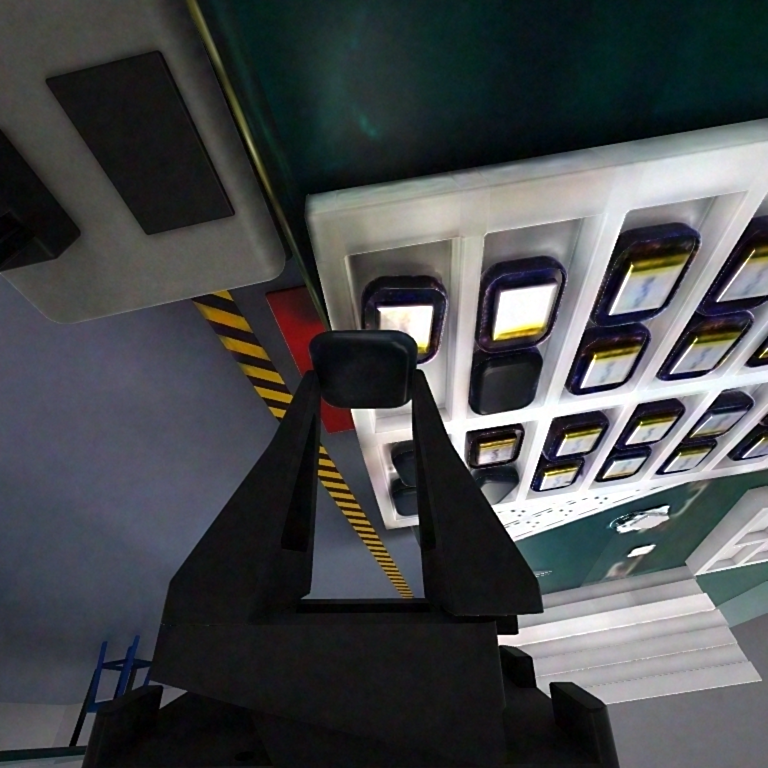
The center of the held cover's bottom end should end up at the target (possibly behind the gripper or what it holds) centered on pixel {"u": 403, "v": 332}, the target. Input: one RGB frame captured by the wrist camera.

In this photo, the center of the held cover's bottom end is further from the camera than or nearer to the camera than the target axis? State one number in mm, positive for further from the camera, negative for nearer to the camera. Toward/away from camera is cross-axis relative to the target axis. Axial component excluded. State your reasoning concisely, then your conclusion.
Leading end at (365, 372), target at (403, 332)
Gap along the axis ≈ 32.9 mm
Pushed straight on, it lands at (359, 320)
Its miss has a component of 19.5 px nearer to the camera
Scale that way ≈ 1.77 px/mm
Offset = 19.5 / 1.77 = 11.0 mm
Answer: -11.0
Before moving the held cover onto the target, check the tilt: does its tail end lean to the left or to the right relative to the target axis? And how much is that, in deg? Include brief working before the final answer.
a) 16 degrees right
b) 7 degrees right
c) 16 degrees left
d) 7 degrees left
Leading end at (365, 372)
10 mm back along its center line: (364, 393)
If it were straight, that would be at (367, 391)
The difference has a component of 3.4 px to the left
At about 2.75 px/mm, that's 3.4 / 2.75 = 1.2 mm
Its tail end leans asin(1.2 / 10) = 7° that way, so its leading end points to the right
Answer: d
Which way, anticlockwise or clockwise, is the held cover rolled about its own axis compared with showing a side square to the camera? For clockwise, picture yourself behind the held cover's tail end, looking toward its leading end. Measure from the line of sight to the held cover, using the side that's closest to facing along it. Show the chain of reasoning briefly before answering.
Across its leading end, its midline runs from (314, 372) to (416, 371)
Square to the camera, that would run from (314, 370) to (415, 373)
So it's rolled about 4° anticlockwise
Answer: Anticlockwise
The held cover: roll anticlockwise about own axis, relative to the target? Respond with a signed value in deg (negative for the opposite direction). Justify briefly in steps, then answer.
Across its leading end, its midline runs from (314, 372) to (416, 371)
Matched to the target, that would run from (314, 371) to (416, 372)
So it's rolled about 2° anticlockwise
Answer: 2
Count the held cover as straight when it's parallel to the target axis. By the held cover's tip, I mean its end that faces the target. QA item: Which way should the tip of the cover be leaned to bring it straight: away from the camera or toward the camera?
The tip should be leaned 7° away from the camera.
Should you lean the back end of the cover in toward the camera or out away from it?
toward
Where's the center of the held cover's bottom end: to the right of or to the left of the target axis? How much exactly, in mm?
Left, 18.7 mm
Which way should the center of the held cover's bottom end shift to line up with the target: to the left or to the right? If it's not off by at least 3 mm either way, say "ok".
Right
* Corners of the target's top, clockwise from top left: (374, 307), (435, 303), (429, 354), (375, 357)
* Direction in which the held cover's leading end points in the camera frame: [0.00, -0.81, 0.59]
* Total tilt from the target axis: 10 degrees
